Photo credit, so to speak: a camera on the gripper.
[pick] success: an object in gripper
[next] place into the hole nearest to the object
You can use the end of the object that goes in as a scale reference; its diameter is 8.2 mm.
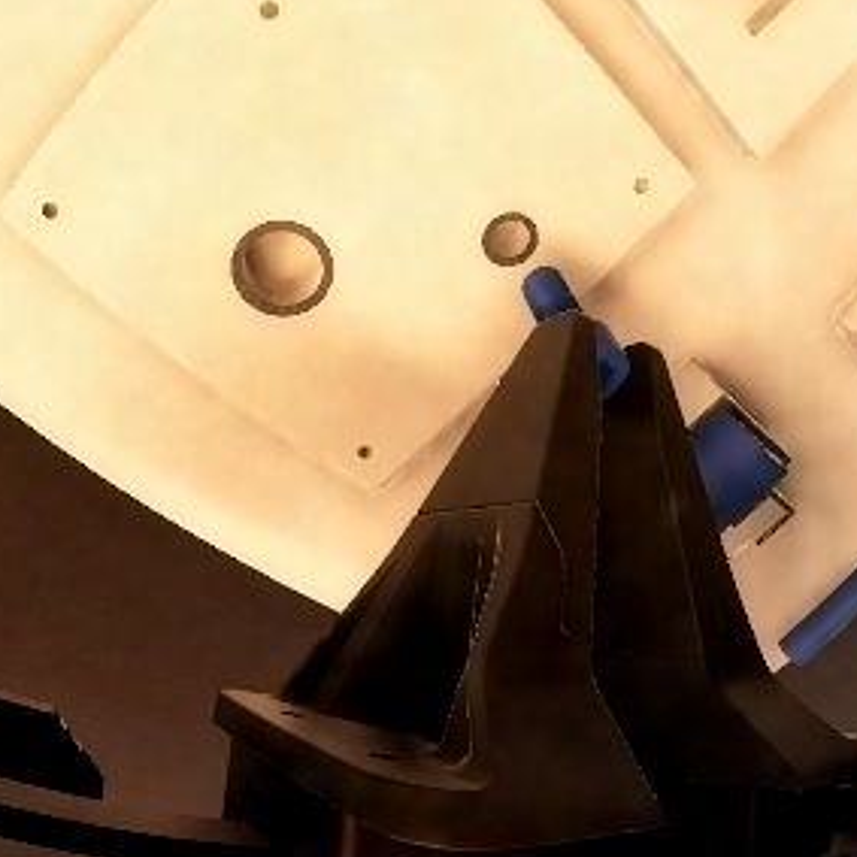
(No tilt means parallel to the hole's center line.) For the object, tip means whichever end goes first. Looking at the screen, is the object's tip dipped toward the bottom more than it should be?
No
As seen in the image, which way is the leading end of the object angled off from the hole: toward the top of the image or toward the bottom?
top
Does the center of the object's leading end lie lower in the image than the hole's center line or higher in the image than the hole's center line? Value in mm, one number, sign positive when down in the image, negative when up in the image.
0
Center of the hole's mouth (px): (510, 240)
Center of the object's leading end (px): (541, 283)
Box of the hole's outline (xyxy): [490, 220, 530, 258]
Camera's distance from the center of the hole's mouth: 16.3 cm
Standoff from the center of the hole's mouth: 23 mm
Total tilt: 9°
